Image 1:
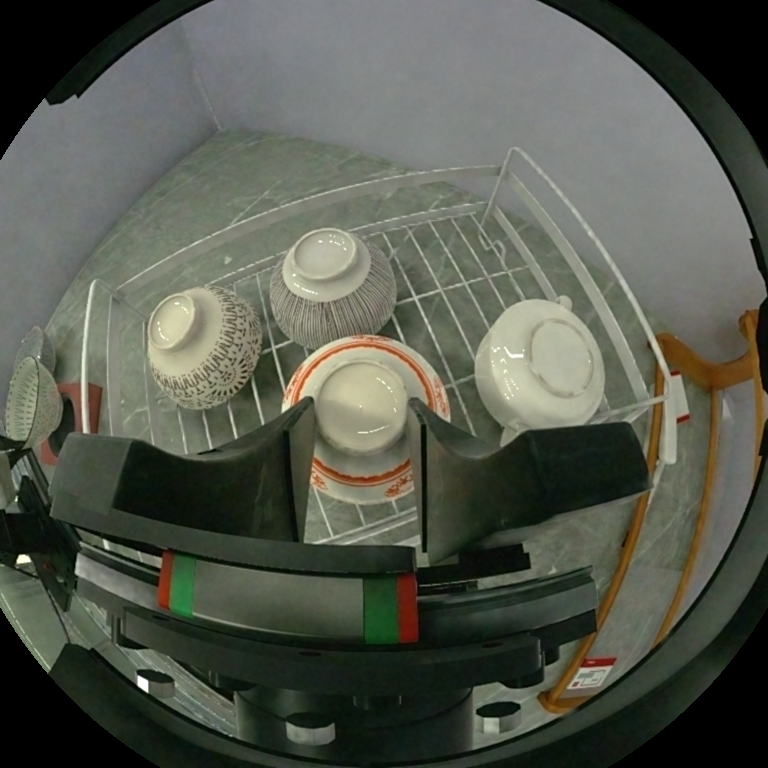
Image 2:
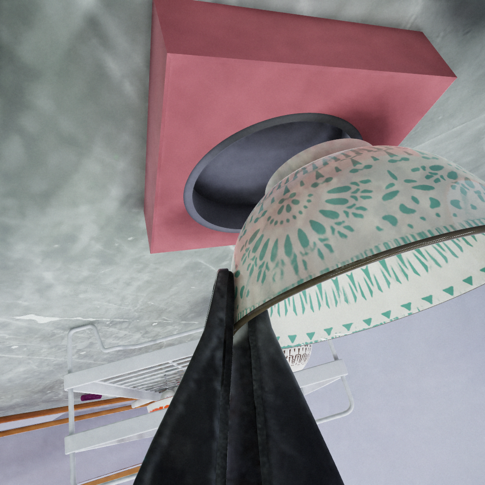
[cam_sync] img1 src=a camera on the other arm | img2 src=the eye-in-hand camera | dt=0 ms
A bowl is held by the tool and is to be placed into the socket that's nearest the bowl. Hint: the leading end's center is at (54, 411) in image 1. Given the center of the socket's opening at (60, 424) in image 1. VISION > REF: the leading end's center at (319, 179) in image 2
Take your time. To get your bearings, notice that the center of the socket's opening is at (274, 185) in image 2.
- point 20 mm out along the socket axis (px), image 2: (287, 220)
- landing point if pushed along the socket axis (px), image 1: (57, 412)
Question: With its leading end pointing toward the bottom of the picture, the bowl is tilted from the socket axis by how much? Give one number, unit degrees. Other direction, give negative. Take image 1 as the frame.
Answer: 0
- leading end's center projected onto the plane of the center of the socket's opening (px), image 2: (314, 167)
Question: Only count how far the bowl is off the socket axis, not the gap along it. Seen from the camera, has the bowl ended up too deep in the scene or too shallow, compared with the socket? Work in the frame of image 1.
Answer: Too deep
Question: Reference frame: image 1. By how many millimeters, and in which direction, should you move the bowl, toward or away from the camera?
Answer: 13.8 mm toward the camera
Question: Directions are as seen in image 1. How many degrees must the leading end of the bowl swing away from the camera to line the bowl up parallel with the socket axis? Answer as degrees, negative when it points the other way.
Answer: 0
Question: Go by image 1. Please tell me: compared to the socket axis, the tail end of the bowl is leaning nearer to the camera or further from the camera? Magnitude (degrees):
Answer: 0°
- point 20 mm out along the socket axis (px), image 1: (49, 422)
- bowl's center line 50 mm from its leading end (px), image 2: (361, 277)
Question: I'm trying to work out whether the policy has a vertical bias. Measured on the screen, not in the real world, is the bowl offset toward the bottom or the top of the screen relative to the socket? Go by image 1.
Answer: Top
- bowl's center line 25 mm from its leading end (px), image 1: (40, 407)
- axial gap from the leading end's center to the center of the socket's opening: 7.0 mm
